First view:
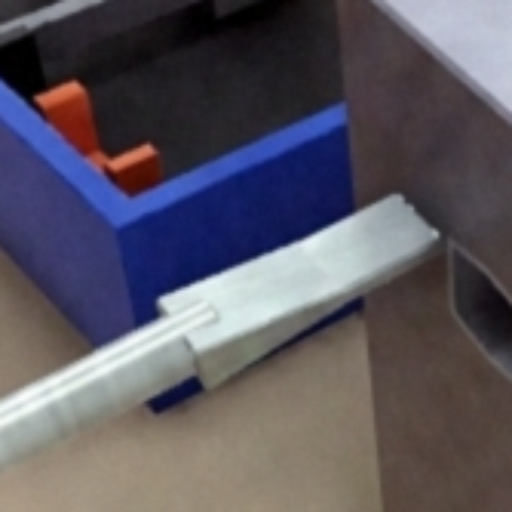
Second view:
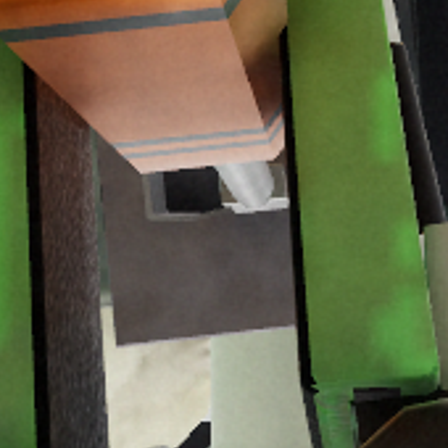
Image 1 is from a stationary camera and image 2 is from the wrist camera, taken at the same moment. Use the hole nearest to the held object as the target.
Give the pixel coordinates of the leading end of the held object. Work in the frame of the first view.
(422, 220)
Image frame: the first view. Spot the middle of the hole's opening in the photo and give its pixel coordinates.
(487, 315)
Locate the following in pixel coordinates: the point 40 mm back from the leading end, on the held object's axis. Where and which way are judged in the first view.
(42, 416)
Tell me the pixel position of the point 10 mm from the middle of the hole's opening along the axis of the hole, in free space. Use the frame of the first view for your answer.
(392, 353)
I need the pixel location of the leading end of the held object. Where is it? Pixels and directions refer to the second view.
(262, 204)
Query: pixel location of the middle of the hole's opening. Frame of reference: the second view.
(190, 184)
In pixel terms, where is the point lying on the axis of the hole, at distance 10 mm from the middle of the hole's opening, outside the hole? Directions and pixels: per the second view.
(185, 184)
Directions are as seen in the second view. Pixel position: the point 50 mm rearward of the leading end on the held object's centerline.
(240, 161)
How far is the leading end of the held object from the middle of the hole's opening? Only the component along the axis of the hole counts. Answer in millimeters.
0.6 mm
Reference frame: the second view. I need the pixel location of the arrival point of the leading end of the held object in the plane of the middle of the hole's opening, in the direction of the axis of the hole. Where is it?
(262, 204)
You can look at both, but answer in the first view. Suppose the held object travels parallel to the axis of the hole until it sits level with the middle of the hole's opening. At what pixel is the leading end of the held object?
(427, 218)
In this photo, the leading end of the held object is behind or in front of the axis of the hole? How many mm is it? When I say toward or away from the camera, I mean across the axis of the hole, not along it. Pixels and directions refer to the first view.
behind, 5.2 mm
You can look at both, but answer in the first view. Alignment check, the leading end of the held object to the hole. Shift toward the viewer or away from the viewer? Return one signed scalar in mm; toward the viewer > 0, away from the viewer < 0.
5.2
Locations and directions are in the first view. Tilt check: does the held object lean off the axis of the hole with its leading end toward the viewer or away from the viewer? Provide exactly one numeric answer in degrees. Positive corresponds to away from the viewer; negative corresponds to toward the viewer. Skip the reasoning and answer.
-4
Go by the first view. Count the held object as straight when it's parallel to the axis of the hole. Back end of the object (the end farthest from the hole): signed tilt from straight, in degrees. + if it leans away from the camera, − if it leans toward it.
4°
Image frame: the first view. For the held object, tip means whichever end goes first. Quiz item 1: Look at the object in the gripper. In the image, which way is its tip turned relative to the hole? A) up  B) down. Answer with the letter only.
A
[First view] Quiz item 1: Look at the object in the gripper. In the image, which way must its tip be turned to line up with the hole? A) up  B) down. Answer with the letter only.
B
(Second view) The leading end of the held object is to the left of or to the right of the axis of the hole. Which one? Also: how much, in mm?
right, 11.2 mm
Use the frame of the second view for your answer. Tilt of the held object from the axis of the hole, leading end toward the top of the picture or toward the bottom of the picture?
down
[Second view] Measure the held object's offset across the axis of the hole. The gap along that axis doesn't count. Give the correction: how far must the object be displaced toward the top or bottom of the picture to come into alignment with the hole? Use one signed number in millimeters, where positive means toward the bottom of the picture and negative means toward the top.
-3.0 mm
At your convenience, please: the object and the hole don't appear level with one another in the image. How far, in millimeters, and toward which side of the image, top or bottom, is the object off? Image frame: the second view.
Toward the bottom, 3.0 mm
